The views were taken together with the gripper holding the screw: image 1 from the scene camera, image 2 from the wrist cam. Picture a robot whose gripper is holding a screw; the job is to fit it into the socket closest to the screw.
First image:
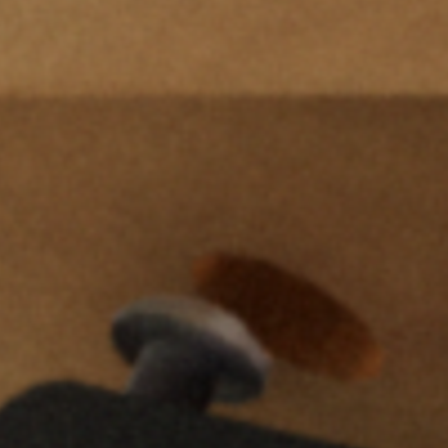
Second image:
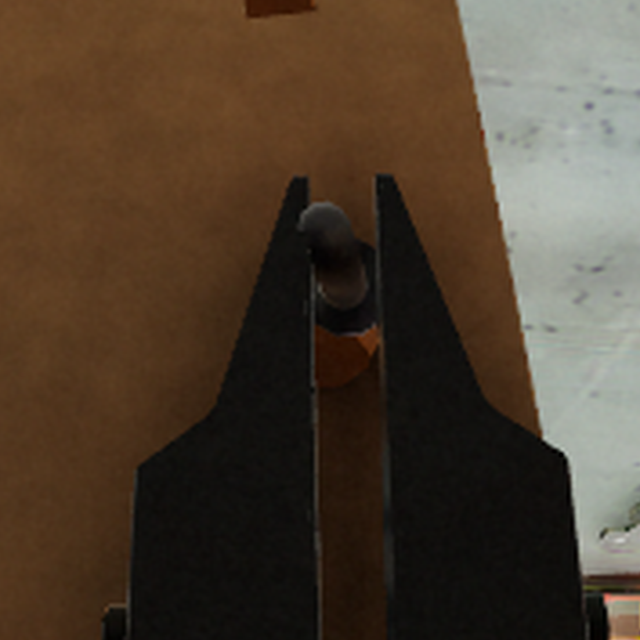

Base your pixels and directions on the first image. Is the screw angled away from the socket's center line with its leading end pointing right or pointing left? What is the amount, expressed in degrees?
Left, 10 degrees

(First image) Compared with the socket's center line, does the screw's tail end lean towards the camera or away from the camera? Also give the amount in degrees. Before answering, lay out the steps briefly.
If it were straight, the screw would be seen about 67° from end-on
It's seen about 59° from end-on
Its tail end leans 67 - 59 = 8° towards the camera, so its leading end points away from the camera
Answer: Towards, 8 degrees
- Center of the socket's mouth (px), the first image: x=282, y=316
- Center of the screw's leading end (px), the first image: x=198, y=327
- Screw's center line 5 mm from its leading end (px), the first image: x=168, y=389
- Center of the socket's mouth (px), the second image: x=318, y=330
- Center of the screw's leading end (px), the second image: x=344, y=291
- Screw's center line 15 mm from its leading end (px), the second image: x=341, y=248
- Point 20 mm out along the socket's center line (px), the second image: x=309, y=228
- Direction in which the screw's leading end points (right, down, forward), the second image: [0.04, 0.39, 0.92]
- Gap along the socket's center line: 4.1 mm
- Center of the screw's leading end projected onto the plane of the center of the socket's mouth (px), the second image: x=345, y=310
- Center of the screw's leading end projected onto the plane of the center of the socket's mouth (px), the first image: x=235, y=281
